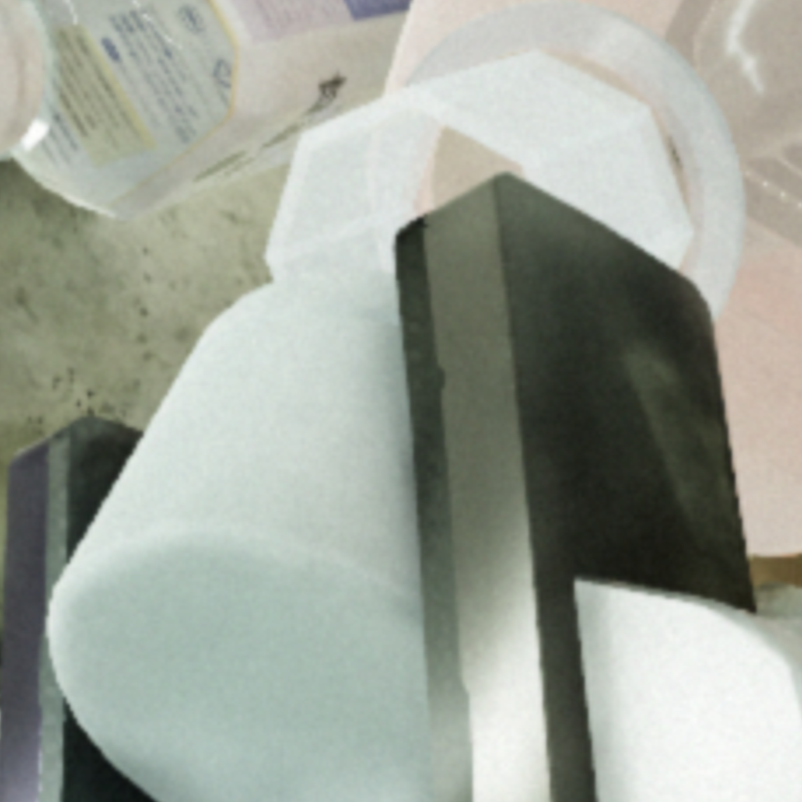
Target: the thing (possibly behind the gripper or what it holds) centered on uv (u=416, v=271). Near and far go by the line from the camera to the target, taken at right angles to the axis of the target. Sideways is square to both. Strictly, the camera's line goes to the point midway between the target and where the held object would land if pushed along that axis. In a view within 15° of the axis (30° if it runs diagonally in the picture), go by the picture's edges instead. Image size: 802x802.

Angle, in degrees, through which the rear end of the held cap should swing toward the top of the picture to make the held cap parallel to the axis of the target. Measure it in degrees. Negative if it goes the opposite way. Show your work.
Leading end at x=400, y=462
20 mm back along its center line: x=302, y=683
If it were straight, that would be at x=225, y=576
The difference has a component of 133.6 px toward the bottom of the picture
At about 17.1 px/mm, that's 133.6 / 17.1 = 7.8 mm
Its rear end leans asin(7.8 / 20) = 23° that way, so its leading end points toward the top of the picture
Answer: +23
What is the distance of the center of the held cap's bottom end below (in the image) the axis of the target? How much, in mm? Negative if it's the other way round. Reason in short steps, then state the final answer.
Leading end at x=400, y=462, target at x=416, y=271
Gap along the axis ≈ 11.6 mm
Pushed straight on, it lands at x=482, y=410
Its miss has a component of 153.0 px toward the bottom of the picture
Scale that way ≈ 13.88 px/mm
Offset = 153.0 / 13.88 = 11.0 mm
Answer: +11.0
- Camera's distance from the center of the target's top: 12.3 cm
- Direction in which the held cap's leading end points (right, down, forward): [0.30, -0.65, 0.70]
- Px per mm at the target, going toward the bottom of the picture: 14.0
